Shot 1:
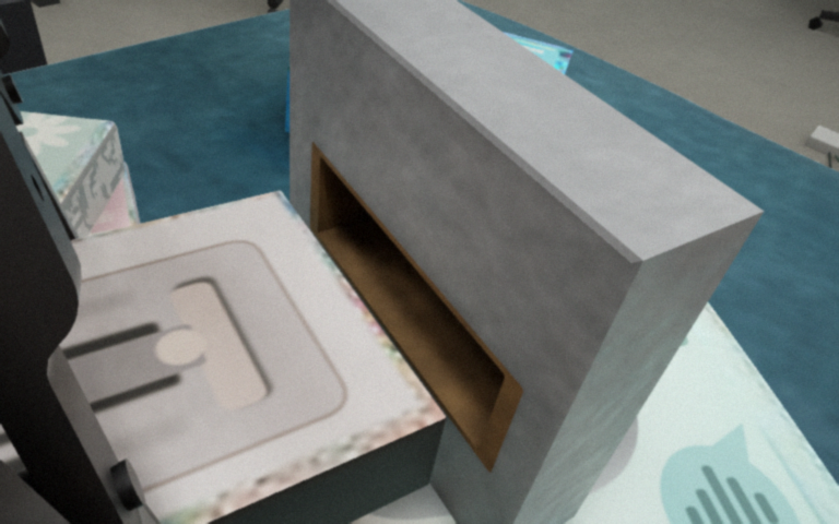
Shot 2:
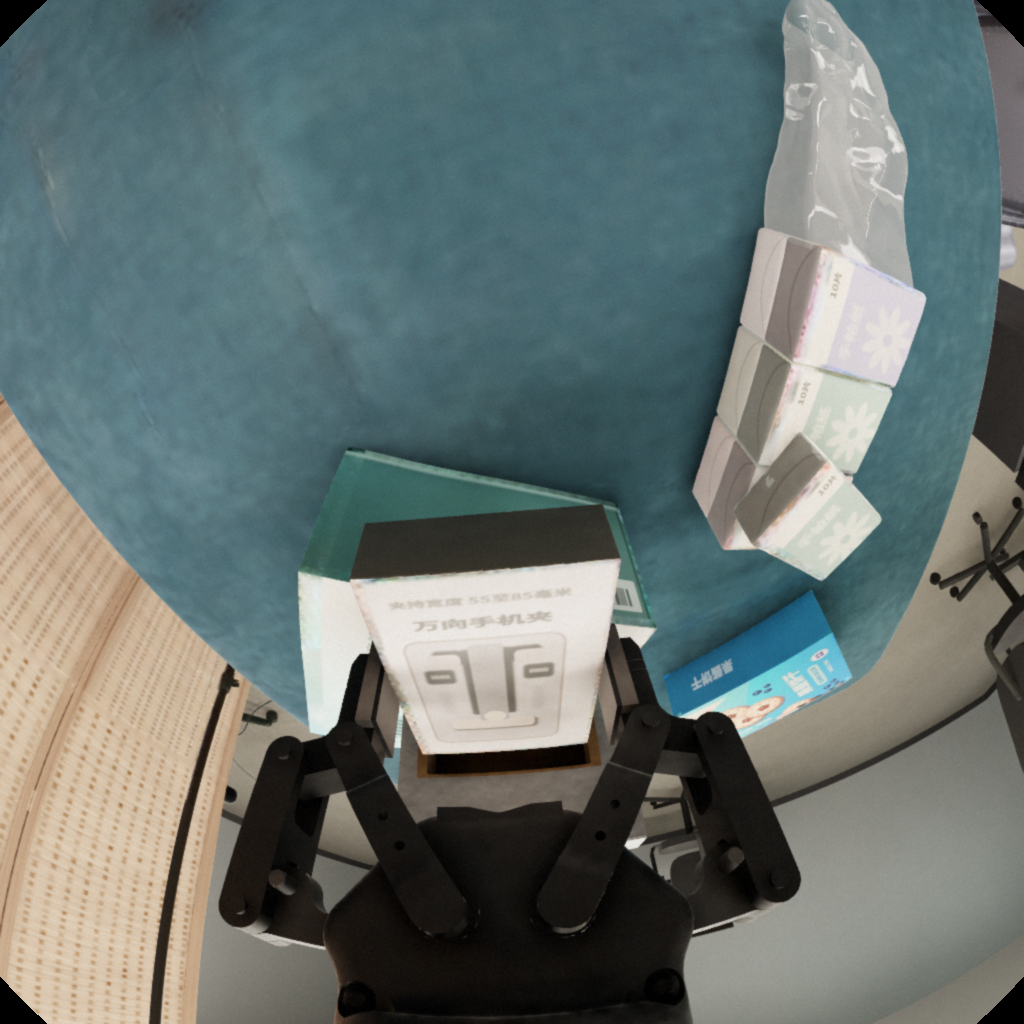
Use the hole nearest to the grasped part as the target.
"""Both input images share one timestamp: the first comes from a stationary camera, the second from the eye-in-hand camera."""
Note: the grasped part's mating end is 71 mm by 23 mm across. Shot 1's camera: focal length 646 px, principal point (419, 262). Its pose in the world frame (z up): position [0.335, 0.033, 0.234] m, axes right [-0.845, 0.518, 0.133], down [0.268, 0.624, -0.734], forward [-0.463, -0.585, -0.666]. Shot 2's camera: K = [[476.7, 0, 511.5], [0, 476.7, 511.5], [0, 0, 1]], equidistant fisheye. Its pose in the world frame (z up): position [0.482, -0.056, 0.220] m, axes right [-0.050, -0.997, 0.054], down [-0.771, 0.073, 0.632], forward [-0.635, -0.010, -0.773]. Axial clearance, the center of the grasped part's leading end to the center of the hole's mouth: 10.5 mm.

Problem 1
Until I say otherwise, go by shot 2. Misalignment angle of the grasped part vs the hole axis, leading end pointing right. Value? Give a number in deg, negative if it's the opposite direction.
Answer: 0

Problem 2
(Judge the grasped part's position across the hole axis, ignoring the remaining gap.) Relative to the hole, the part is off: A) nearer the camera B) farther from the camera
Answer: B

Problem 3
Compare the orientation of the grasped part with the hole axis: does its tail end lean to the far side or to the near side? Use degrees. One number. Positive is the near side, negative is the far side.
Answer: -1

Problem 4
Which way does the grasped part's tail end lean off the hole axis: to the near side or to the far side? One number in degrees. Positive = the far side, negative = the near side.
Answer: 1
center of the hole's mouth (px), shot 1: (392, 290)
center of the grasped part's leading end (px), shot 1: (349, 322)
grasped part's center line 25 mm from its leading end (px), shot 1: (235, 365)
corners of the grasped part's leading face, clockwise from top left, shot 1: (281, 188), (448, 417), (431, 484), (283, 260)
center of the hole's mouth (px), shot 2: (507, 746)
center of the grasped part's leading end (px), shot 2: (503, 727)
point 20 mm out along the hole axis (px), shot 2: (503, 729)
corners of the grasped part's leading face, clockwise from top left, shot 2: (424, 709), (580, 698), (587, 743), (422, 754)
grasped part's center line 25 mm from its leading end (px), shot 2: (498, 701)
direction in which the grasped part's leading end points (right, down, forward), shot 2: [0.06, 0.78, 0.62]
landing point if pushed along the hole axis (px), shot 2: (505, 737)
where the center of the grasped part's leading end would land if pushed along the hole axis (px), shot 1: (391, 307)
